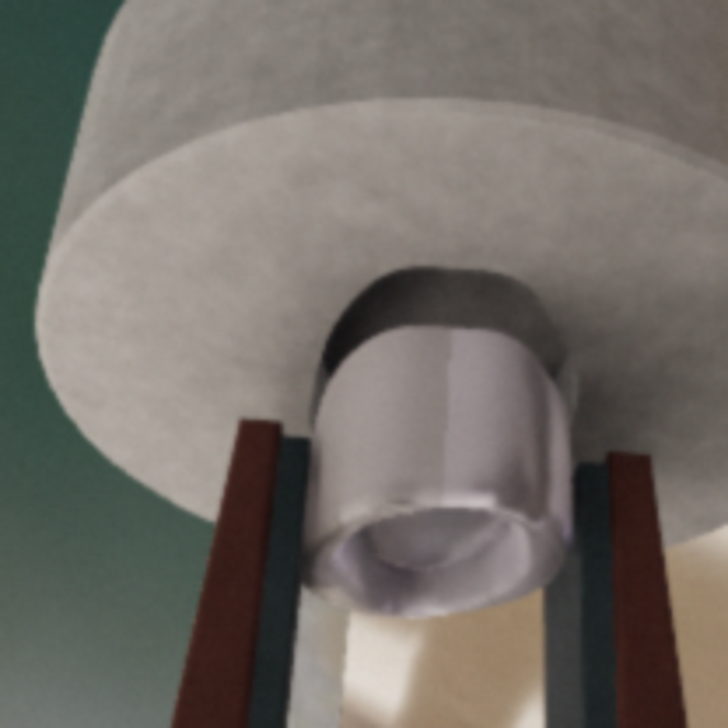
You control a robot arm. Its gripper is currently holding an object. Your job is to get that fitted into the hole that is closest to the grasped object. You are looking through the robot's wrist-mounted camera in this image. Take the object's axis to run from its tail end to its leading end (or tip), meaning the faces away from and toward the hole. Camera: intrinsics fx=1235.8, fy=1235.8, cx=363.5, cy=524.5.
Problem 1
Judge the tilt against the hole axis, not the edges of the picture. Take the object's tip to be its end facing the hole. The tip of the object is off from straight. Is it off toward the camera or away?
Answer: toward
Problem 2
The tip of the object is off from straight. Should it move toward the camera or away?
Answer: away
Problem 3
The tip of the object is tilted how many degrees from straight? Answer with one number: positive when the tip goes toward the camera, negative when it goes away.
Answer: +6°
